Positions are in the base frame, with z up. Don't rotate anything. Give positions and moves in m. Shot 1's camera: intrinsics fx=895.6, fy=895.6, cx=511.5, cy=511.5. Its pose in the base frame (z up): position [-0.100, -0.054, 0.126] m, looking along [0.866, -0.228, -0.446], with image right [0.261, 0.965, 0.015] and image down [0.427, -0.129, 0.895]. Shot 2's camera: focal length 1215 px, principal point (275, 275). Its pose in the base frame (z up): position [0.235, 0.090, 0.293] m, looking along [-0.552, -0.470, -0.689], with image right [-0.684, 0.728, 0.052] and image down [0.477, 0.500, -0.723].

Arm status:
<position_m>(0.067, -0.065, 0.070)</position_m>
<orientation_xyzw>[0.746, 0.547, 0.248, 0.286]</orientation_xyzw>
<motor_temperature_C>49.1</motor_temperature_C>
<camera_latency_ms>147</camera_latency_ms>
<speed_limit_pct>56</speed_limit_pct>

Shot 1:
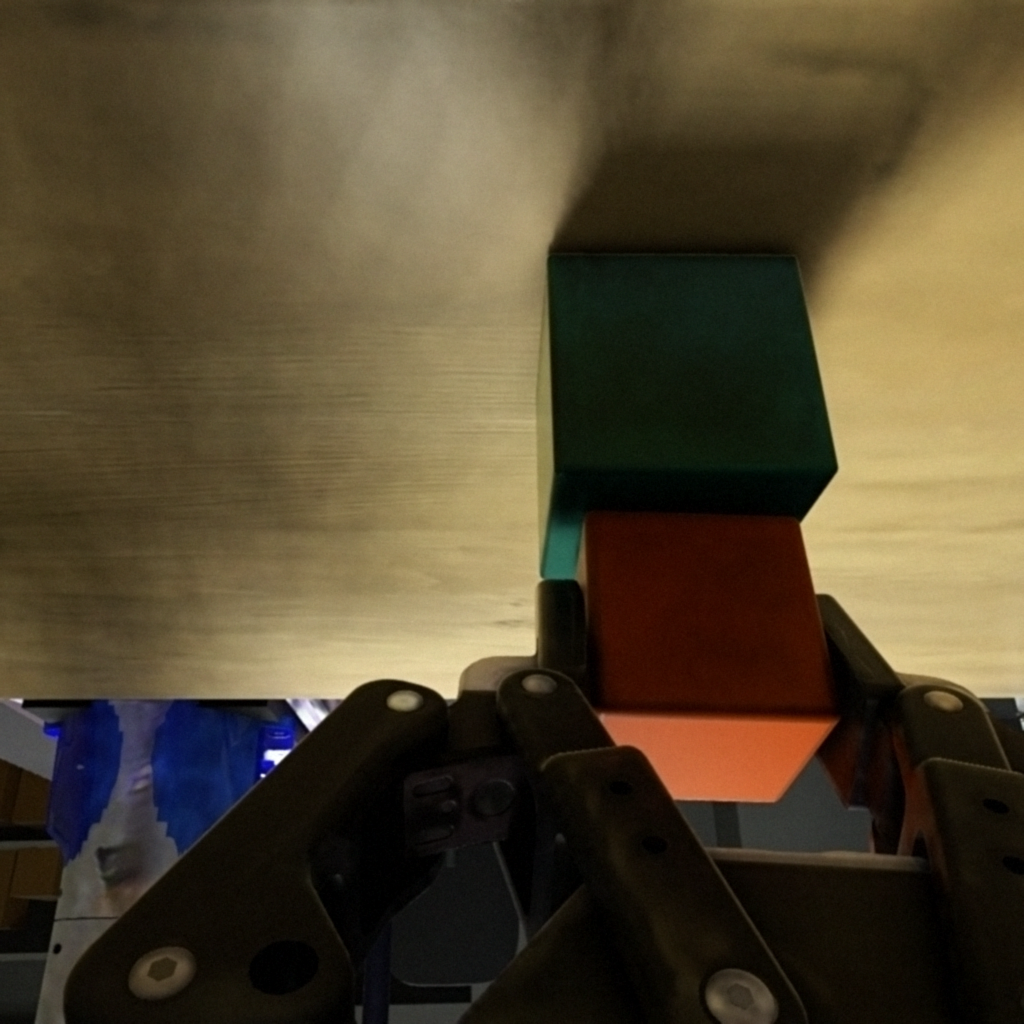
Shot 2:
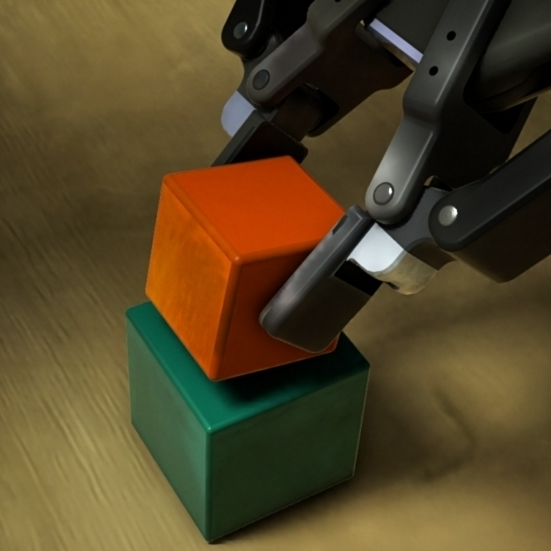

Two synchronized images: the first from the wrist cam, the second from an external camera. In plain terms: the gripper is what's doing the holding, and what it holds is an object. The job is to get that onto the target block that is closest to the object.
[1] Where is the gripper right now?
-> (0.067, -0.065, 0.070)
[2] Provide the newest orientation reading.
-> [0.746, 0.547, 0.248, 0.286]
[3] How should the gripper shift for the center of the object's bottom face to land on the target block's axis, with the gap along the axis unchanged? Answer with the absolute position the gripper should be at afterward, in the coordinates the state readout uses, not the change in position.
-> (0.064, -0.065, 0.070)
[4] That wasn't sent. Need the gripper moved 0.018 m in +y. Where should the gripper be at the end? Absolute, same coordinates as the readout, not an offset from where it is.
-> (0.067, -0.047, 0.070)
